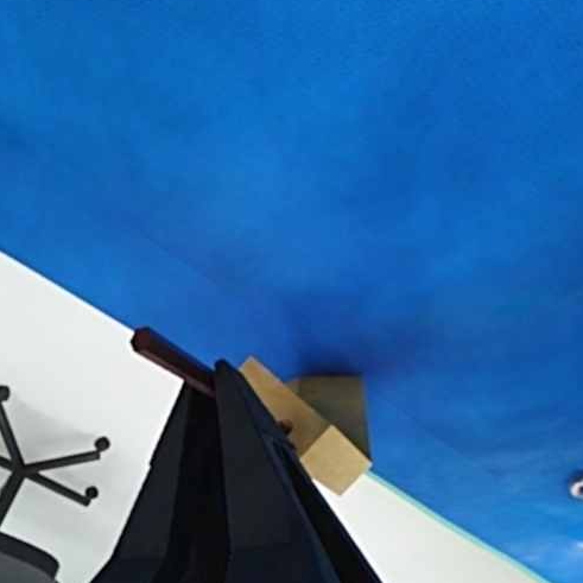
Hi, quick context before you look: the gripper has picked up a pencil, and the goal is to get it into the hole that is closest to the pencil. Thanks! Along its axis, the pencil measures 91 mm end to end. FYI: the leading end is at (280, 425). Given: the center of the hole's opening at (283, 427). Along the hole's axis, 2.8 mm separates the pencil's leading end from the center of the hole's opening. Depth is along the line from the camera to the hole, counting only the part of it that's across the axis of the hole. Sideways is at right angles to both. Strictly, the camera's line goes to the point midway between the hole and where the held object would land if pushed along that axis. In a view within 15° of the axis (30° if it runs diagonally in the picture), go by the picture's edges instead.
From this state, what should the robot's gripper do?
Swing the pencil's tail end 3° up in the image and 7° away from the camera, pivoting on its leading end. Then push it straight in.
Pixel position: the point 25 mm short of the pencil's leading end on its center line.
(254, 409)
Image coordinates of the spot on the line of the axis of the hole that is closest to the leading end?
(281, 425)
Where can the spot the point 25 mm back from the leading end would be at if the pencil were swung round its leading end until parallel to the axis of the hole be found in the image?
(250, 402)
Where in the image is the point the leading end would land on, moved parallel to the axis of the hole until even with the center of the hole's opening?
(283, 428)
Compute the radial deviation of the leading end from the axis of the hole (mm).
0.4
